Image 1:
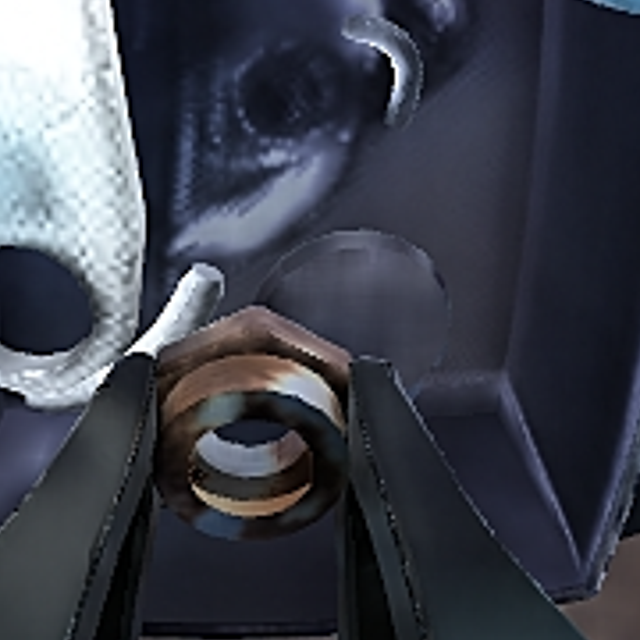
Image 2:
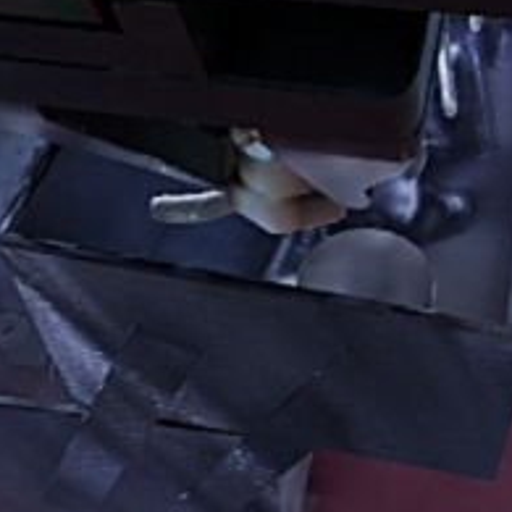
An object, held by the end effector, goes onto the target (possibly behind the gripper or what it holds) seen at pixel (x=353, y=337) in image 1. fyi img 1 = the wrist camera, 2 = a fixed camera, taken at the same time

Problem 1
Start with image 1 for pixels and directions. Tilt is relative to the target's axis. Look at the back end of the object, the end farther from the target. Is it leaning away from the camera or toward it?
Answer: Toward it
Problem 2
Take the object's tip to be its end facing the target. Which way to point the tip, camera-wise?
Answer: Toward the camera.
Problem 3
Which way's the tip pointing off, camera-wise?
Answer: Away from the camera.
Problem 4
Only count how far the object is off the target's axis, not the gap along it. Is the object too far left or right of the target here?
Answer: left
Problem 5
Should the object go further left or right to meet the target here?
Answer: right
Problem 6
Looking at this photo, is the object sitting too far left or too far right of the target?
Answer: It's sitting too far left.
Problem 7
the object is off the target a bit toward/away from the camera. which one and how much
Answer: toward, 6 mm
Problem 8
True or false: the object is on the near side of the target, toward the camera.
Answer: True
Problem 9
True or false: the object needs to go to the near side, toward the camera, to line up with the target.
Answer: False
